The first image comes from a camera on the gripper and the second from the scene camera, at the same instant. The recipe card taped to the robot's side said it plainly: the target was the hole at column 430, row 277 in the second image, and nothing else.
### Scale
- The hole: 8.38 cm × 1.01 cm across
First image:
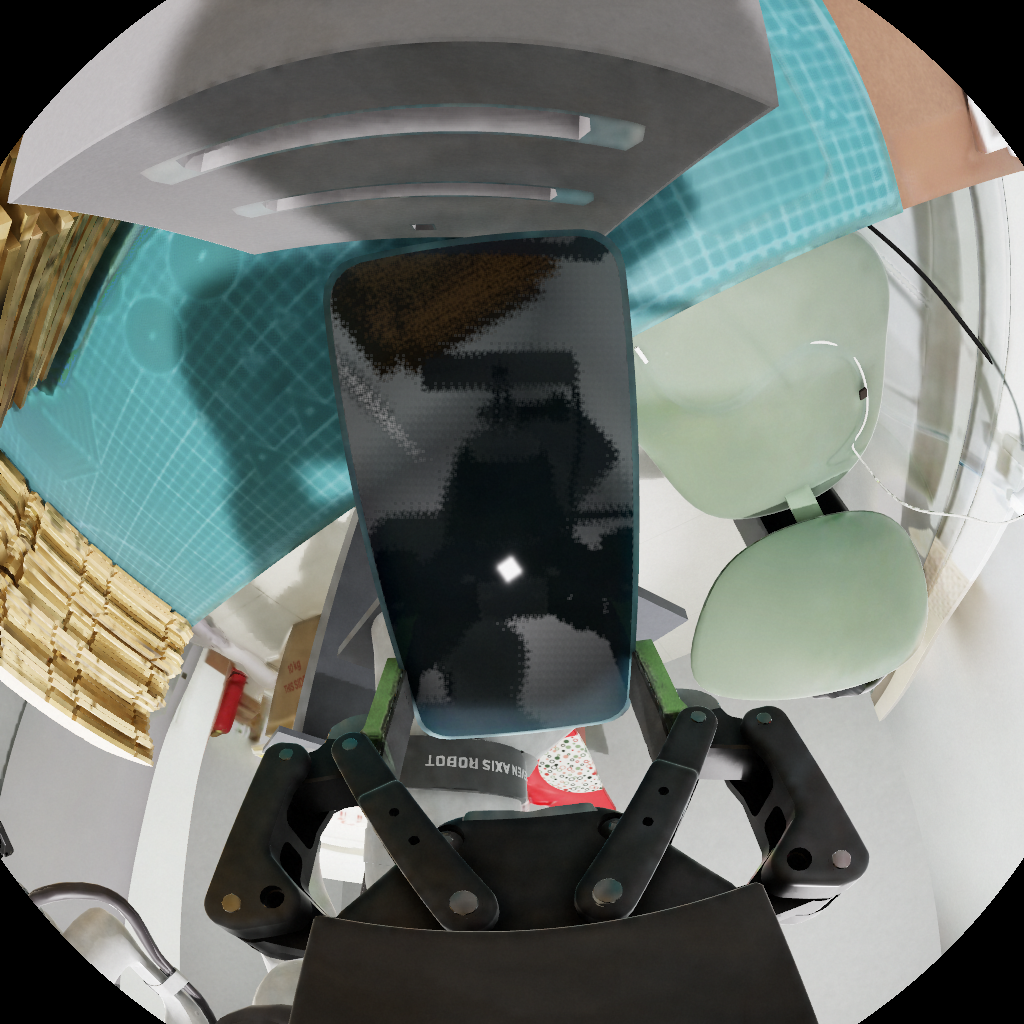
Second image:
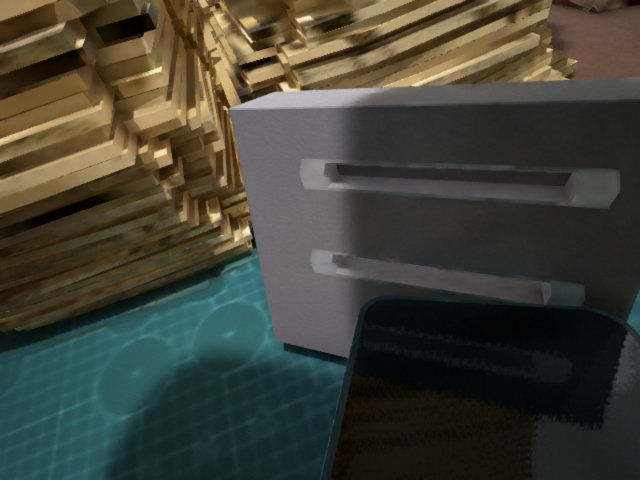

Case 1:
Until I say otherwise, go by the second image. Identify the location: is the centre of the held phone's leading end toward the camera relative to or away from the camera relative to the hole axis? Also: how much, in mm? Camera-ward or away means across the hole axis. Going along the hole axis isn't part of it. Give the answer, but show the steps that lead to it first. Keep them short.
The second image: leading end at (479, 309), hole at (430, 277)
The first image: leading end at (468, 237), hole at (402, 190)
Let g be the gap along the axis, d the offset away from the second image's camera, and s the offset to the right in the second image
s ≈ 18.8 mm
In the second image it looks 6.4 mm out along the axis: 0.58 g + 0.81 d - 0.08 s = 6.4
In the first image it looks 12.3 mm out along the axis: 0.94 g + 0.34 d - 0.06 s = 12.3
Solving: g = 14.5 mm, d = -0.6 mm
So: 0.6 mm toward
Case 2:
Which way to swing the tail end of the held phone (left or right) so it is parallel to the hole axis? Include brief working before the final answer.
Leading end at (479, 309)
50 mm back along its center line: (509, 438)
If it were straight, that would be at (472, 439)
The difference has a component of 36.3 px right
At about 4.77 px/mm, that's 36.3 / 4.77 = 7.6 mm
Its tail end leans asin(7.6 / 50) = 9° that way, so its leading end points left
So: left
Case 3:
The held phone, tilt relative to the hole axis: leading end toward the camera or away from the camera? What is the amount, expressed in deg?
4° away
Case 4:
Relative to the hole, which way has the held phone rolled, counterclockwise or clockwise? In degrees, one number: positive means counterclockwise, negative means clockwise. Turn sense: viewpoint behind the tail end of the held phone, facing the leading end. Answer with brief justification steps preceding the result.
Across its leading end, its midline runs from (377, 302) to (595, 316)
Matched to the hole, that would run from (377, 301) to (595, 318)
So it's rolled about 1° counterclockwise
So: 1
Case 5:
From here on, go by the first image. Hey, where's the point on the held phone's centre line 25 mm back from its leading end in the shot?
(477, 325)
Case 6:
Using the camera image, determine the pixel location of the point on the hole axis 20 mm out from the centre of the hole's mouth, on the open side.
(397, 256)
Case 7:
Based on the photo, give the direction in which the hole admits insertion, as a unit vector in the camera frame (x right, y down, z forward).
[0.05, -0.92, -0.38]
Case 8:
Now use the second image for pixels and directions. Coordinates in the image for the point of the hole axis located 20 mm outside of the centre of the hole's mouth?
(422, 309)
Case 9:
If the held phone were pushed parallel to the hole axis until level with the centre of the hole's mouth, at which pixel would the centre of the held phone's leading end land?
(481, 284)
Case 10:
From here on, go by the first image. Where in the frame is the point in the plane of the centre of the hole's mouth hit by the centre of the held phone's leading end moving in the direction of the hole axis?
(471, 189)
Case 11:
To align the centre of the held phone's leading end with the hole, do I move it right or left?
left
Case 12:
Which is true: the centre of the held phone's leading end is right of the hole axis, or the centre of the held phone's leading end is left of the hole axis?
right
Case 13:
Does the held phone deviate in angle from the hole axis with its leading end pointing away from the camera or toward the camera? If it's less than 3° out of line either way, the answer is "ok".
away
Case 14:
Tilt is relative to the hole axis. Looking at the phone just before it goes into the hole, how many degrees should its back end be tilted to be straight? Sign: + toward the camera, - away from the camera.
-5°
